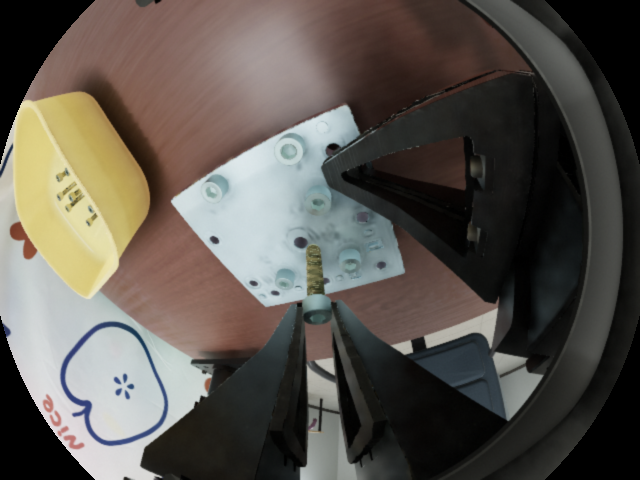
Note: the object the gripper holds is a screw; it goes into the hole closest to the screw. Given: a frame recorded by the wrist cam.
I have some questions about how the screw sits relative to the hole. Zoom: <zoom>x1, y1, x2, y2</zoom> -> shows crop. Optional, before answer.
<zoom>260, 210, 360, 310</zoom>
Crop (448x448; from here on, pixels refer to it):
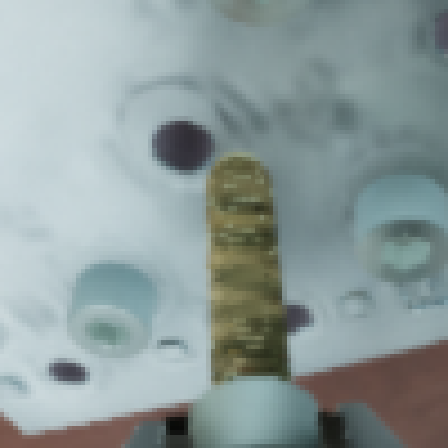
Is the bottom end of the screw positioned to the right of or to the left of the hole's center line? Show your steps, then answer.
Leading end at [239, 170], hole at [182, 147]
Gap along the axis ≈ 7.7 mm
Pushed straight in, it lands at [243, 130]
Its miss has a component of 57.8 px right
Scale that way ≈ 7.87 px/mm
Offset = 57.8 / 7.87 = 7.3 mm
Answer: Right
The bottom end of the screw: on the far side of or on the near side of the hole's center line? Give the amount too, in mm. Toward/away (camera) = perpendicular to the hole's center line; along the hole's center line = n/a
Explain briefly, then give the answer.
Leading end at [239, 170], hole at [182, 147]
Gap along the axis ≈ 7.7 mm
Pushed straight in, it lands at [243, 130]
Its miss has a component of 25.3 px to the near side
Scale that way ≈ 6.01 px/mm
Offset = 25.3 / 6.01 = 4.2 mm
Answer: 4.2 mm to the near side
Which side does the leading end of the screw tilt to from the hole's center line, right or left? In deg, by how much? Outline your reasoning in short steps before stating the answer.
Leading end at [239, 170]
30 mm back along its center line: [252, 368]
If it were straight, that would be at [218, 371]
The difference has a component of 32.5 px right
At about 10.1 px/mm, that's 32.5 / 10.1 = 3.2 mm
Its rear end leans asin(3.2 / 30) = 6° that way, so its leading end points left
Answer: 6 degrees left
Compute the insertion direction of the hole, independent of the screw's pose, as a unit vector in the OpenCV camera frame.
[0.05, -0.64, 0.77]
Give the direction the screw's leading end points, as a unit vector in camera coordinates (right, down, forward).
[-0.06, -0.63, 0.78]
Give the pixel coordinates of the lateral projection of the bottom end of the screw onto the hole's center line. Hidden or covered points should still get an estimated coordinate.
[175, 187]
